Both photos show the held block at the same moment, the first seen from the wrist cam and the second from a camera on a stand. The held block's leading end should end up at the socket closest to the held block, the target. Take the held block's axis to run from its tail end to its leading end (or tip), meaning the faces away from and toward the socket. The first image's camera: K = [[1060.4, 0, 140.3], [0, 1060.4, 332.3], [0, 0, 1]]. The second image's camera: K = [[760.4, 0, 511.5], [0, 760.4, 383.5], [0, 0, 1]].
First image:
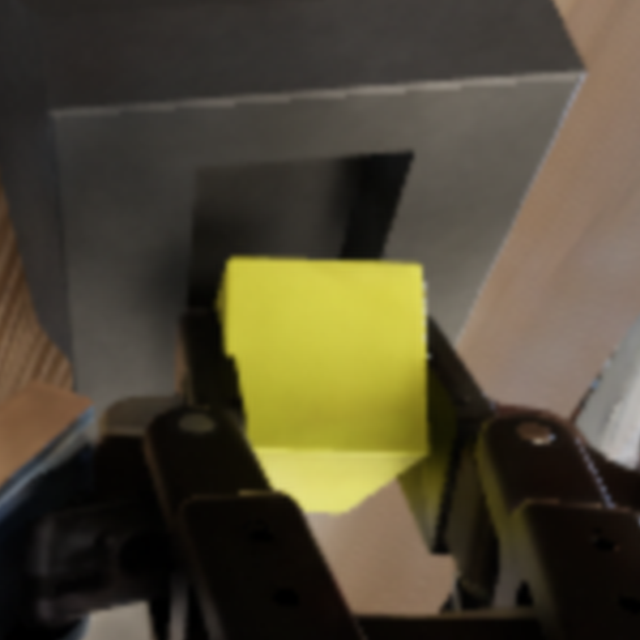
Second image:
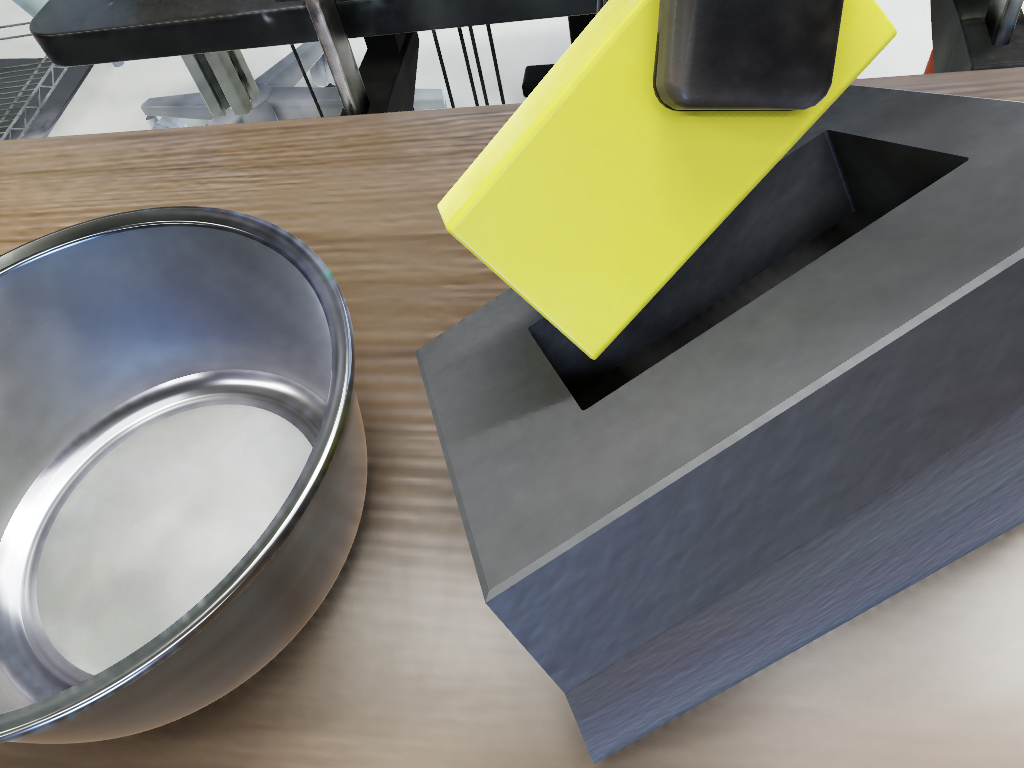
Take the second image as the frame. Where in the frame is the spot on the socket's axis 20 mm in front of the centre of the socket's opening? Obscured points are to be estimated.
(667, 147)
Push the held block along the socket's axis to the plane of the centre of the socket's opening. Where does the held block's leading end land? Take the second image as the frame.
(728, 248)
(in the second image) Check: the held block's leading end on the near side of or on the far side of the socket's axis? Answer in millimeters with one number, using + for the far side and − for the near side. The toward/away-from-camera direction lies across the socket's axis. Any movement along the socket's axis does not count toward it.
0.7
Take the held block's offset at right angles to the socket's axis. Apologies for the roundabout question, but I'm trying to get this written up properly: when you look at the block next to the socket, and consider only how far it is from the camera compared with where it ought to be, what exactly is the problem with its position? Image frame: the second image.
It's too far from the camera
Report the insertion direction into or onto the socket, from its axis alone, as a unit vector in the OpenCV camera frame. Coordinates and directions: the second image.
[0.51, 0.73, 0.46]
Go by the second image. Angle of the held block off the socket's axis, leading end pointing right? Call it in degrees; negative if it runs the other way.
17
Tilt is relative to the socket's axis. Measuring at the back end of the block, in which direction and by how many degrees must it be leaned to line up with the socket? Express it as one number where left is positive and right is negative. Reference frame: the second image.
-17°
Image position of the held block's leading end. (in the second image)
(704, 195)
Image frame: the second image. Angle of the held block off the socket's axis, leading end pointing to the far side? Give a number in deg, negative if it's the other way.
-3
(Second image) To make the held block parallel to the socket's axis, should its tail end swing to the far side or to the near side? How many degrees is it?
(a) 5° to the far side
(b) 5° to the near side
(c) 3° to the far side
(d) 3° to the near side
d
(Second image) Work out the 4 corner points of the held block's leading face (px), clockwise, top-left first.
(796, 52), (904, 33), (596, 363), (557, 315)
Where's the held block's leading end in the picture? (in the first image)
(293, 321)
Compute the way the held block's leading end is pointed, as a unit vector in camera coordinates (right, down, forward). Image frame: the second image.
[0.73, 0.60, 0.32]
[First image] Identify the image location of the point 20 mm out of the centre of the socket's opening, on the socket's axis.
(303, 375)
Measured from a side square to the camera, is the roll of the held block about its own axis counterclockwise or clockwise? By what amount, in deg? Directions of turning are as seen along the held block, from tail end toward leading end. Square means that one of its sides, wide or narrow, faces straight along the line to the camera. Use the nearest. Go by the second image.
Counterclockwise, 11°
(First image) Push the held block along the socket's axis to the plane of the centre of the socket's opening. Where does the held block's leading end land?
(282, 275)
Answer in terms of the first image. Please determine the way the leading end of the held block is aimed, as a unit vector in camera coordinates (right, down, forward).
[0.02, -0.95, 0.31]
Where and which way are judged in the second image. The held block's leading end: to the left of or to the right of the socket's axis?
Right
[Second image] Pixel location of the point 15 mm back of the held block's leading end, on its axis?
(638, 127)
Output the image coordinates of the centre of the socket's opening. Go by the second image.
(718, 254)
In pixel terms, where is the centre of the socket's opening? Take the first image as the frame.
(282, 281)
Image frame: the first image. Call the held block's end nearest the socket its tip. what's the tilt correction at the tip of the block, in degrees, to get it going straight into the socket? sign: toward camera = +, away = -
-13°
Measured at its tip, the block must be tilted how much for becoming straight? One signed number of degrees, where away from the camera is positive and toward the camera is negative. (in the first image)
+13°
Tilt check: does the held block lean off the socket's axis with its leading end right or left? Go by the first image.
Right
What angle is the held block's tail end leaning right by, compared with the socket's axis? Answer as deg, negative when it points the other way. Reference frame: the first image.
-11
